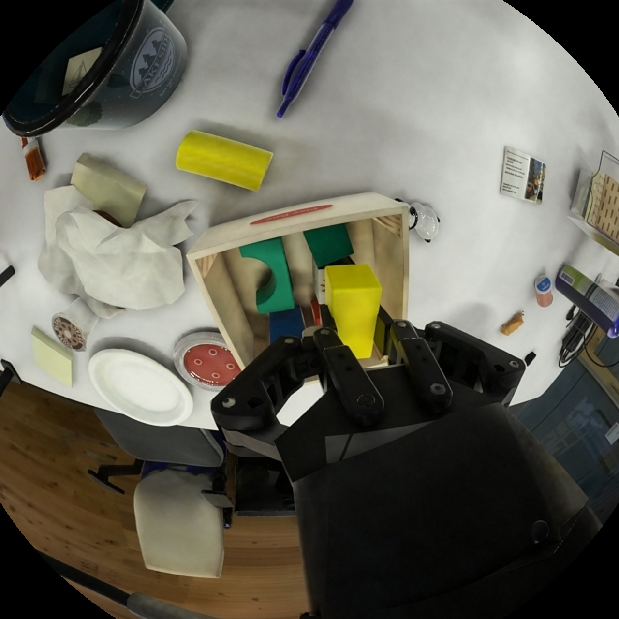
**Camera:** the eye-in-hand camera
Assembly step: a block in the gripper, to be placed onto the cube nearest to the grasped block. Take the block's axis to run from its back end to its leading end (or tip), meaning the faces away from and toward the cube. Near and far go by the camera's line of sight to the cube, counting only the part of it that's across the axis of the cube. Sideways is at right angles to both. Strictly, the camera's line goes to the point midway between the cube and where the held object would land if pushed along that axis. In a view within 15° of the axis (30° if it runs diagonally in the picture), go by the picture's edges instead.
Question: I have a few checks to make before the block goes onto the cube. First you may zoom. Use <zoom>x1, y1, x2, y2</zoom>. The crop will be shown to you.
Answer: <zoom>280, 220, 400, 340</zoom>
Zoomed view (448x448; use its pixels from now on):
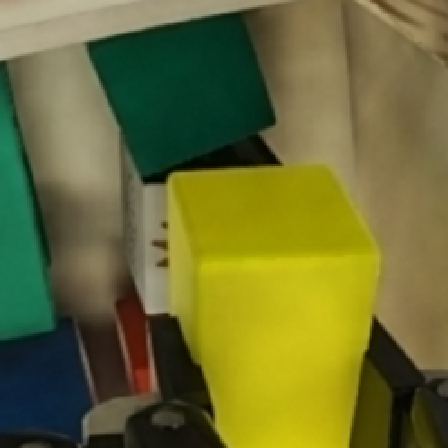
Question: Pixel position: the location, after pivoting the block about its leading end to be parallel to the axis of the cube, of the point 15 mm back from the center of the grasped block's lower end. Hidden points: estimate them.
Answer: x=266, y=349
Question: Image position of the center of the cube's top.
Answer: x=217, y=246
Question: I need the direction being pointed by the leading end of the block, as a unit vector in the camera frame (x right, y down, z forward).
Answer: [-0.06, -0.62, 0.78]
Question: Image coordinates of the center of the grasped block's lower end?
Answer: x=245, y=304
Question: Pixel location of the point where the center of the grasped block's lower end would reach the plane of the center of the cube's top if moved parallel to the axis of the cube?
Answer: x=224, y=261
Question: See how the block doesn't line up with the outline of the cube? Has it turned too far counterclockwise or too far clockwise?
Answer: counterclockwise
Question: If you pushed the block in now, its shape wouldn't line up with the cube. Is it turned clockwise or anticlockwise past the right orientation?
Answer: It's turned anticlockwise past it.
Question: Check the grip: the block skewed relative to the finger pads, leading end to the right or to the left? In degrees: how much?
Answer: 0°
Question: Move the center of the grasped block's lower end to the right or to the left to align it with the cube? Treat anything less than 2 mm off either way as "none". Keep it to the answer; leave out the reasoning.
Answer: none
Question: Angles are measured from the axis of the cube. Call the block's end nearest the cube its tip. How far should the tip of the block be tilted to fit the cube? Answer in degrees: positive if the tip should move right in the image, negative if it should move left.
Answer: -6°
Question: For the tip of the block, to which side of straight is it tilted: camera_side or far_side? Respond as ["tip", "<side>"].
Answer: ["tip", "camera_side"]
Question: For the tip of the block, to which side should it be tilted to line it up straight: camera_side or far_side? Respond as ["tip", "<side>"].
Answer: ["tip", "far_side"]
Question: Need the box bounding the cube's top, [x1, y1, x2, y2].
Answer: [141, 172, 295, 317]
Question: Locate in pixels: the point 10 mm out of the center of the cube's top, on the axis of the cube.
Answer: x=229, y=271
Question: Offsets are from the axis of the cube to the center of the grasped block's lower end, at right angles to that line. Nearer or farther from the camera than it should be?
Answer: farther
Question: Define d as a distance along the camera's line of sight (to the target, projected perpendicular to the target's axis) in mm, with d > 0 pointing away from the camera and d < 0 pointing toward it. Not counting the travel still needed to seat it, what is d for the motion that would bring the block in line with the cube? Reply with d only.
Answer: -4
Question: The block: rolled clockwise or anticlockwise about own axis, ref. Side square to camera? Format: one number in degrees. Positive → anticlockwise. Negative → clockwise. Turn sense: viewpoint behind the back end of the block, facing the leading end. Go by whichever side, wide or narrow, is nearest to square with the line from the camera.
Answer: -15
